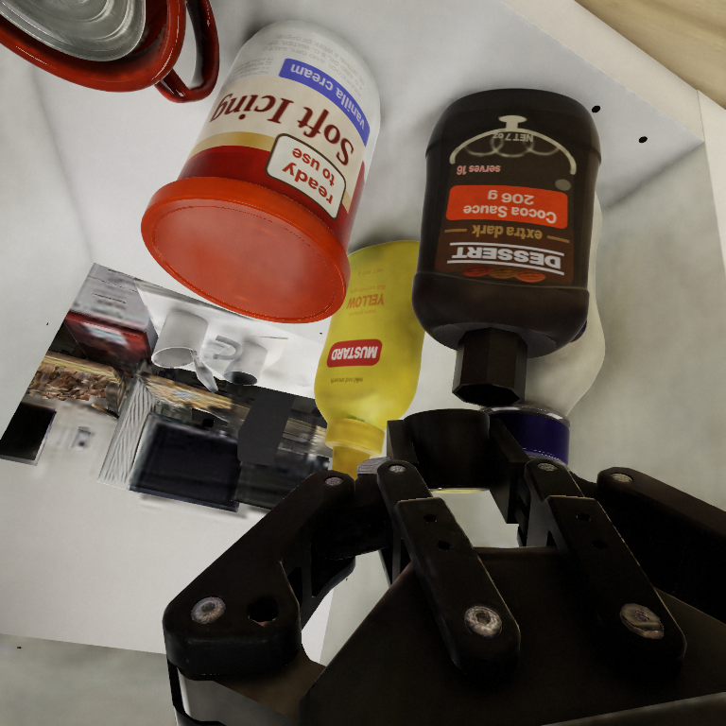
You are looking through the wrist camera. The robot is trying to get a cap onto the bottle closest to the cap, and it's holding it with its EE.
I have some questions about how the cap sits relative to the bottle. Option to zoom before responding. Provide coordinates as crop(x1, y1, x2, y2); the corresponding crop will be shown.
crop(350, 320, 560, 530)
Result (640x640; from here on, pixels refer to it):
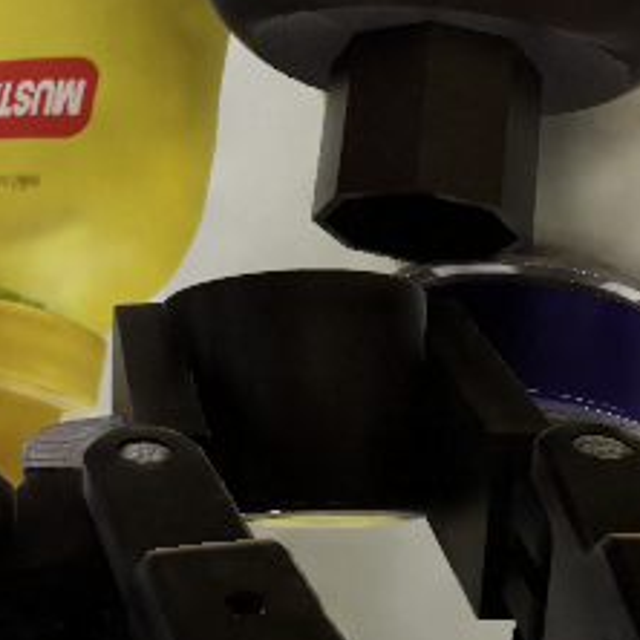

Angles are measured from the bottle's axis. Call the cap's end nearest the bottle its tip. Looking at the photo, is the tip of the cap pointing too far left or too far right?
It's pointing too far left.

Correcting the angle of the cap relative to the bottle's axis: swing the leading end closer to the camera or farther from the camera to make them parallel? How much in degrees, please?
Farther, 4.5°

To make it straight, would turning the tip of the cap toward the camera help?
No

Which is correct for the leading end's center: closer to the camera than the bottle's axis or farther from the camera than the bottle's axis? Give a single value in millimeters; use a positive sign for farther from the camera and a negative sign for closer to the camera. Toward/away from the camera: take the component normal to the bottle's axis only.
1
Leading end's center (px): (290, 300)
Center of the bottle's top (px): (419, 229)
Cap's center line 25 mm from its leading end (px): (307, 509)
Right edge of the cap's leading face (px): (423, 293)
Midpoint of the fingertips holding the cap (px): (280, 375)
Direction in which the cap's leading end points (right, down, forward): [-0.01, -0.94, 0.35]
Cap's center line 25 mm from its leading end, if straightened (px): (263, 504)
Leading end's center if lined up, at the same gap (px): (411, 314)
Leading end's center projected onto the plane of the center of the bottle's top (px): (301, 217)
